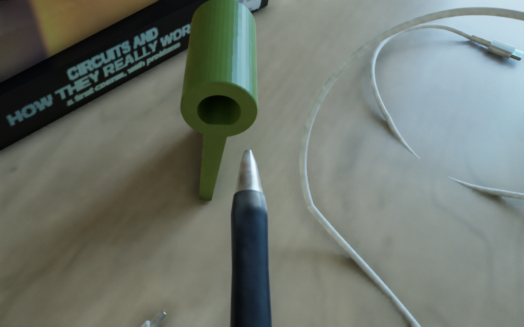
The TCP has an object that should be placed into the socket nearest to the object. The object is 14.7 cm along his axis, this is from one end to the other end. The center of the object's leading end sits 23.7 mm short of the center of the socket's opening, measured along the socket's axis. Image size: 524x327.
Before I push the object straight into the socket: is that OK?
Not yet. Tilt the object's rear end 7° to the near side, pivoting on its leading end. Move the object 10.0 mm left and 6.1 mm to the far side. Then guide it straight in.

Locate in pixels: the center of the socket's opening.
x=219, y=111

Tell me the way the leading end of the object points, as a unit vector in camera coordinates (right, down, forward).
[-0.01, -0.85, 0.53]

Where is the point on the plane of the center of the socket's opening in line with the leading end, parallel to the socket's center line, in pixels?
x=248, y=100
